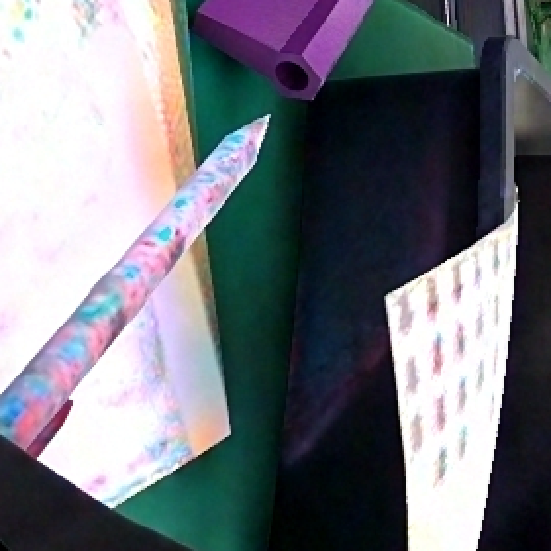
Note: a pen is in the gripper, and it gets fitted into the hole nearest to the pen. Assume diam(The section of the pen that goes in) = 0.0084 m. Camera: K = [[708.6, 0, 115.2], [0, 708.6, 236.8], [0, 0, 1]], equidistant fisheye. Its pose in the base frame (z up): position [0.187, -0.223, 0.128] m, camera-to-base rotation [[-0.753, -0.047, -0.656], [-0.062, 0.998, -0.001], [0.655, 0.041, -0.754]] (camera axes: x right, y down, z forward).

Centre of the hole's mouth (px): (291, 76)
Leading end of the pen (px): (268, 115)
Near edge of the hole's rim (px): (299, 65)
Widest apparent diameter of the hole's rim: 37 px
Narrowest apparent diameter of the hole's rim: 26 px
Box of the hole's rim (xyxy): [275, 61, 308, 91]
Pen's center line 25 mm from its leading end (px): (220, 174)
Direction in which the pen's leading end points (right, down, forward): [0.54, -0.61, 0.58]
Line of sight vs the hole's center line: 45 degrees
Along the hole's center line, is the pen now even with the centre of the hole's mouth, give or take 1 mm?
No
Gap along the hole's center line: 21.8 mm
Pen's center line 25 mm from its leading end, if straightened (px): (217, 188)
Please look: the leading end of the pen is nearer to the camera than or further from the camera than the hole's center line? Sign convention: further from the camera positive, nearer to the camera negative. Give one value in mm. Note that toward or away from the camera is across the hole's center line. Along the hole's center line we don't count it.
-6.9
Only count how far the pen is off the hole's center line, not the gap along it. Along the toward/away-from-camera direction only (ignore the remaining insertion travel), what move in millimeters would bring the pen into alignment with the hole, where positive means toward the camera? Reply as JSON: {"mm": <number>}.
{"mm": -6.9}
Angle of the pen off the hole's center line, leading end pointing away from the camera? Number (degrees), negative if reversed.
10
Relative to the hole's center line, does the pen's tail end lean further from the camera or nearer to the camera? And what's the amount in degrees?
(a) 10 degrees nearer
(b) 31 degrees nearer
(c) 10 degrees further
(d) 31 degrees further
a
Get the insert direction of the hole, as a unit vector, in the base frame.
[-0.67, -0.74, 0.00]
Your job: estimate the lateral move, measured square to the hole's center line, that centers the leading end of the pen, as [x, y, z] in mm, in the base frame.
[-2.7, 2.4, -5.9]
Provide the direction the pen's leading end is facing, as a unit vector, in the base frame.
[-0.76, -0.64, -0.11]
